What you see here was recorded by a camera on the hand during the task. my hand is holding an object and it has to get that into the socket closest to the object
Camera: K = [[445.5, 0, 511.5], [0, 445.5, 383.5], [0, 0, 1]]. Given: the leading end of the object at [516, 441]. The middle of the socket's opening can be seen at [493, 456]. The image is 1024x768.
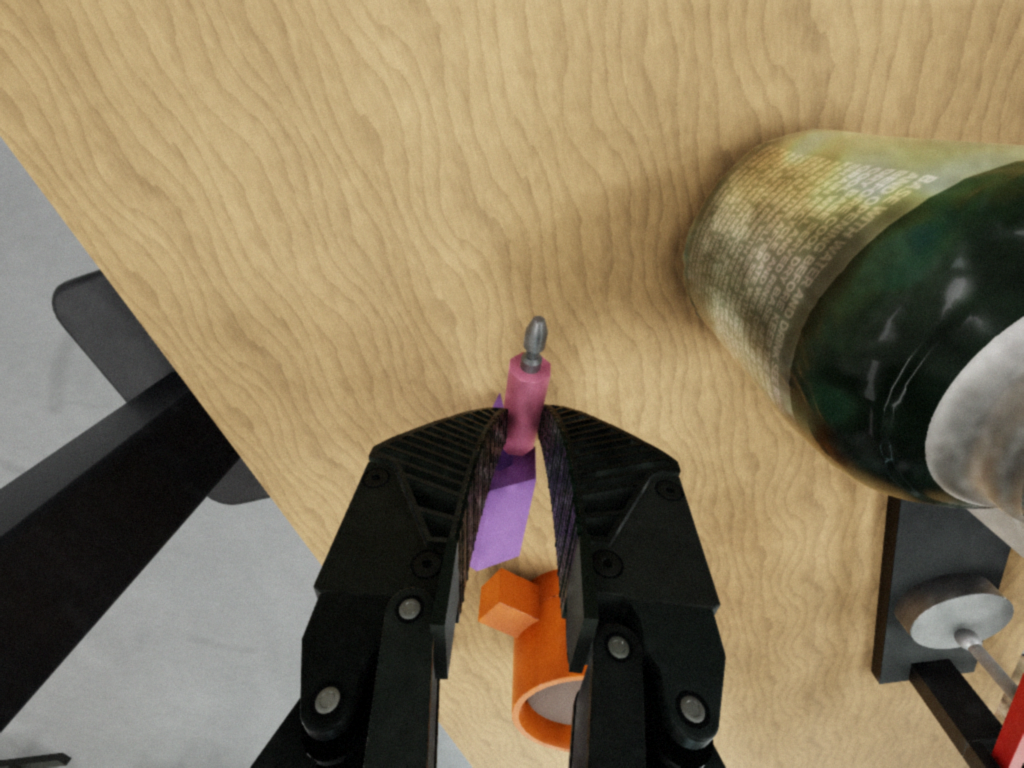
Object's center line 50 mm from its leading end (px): [535, 336]
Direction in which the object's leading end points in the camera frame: [-0.10, 0.66, 0.75]
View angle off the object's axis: 35 deg
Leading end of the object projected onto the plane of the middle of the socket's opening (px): [515, 447]
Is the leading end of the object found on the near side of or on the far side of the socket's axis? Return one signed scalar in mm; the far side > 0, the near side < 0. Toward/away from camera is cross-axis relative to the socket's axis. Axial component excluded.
7
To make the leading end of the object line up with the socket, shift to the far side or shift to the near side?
Near side
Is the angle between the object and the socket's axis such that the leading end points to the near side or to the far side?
Far side
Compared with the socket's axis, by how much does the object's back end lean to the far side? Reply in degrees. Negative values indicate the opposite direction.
-19
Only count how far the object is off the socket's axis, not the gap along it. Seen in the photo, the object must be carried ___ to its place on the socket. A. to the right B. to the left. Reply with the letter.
B
